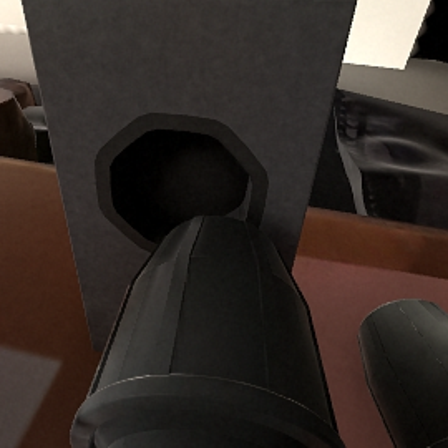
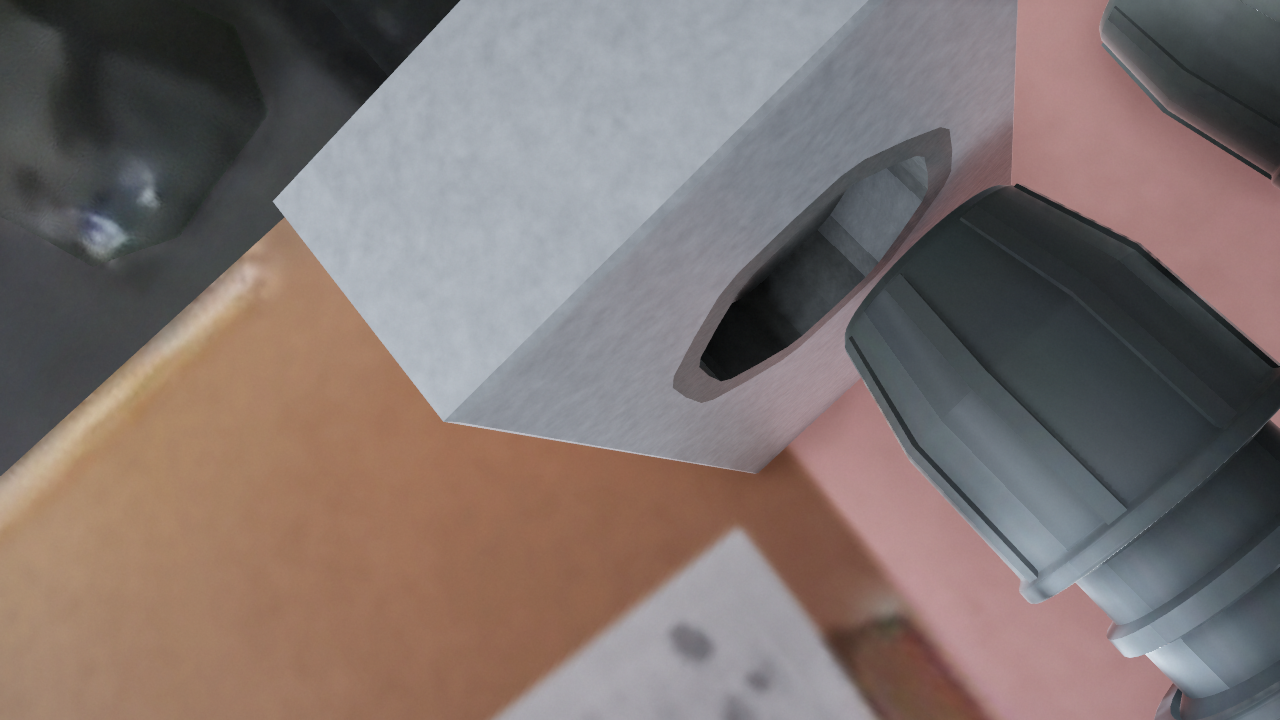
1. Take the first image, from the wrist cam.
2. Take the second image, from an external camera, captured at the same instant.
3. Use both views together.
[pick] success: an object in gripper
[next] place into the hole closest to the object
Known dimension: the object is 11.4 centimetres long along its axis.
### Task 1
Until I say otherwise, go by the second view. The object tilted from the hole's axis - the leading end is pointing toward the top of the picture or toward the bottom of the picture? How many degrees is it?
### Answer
0°

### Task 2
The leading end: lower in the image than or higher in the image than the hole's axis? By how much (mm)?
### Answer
Higher, 11.6 mm

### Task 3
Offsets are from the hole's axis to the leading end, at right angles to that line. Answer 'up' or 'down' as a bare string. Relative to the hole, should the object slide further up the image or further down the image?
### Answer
down

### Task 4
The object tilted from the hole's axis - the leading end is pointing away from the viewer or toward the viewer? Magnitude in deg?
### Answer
Toward, 1°

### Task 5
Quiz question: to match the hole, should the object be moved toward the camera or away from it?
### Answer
Toward it

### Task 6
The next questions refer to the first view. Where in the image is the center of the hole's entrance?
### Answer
(178, 195)

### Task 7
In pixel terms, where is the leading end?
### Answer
(218, 258)

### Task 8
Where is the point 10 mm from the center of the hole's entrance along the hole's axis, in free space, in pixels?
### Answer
(172, 217)

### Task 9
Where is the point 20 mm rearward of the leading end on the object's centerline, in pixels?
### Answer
(214, 322)

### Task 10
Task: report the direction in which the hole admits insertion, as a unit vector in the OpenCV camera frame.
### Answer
[0.11, -0.45, 0.89]

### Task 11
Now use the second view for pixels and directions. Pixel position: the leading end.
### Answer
(923, 265)

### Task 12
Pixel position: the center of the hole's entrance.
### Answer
(816, 275)

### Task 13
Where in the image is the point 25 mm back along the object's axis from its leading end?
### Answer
(1047, 384)

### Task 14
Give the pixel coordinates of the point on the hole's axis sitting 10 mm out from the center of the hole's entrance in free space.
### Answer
(866, 326)

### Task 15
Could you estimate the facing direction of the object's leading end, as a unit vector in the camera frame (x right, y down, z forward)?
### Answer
[-0.63, -0.71, 0.31]

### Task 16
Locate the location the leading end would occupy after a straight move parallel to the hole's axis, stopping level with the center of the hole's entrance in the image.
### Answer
(897, 240)

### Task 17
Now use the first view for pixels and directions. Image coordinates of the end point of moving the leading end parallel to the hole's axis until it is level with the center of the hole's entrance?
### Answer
(219, 244)
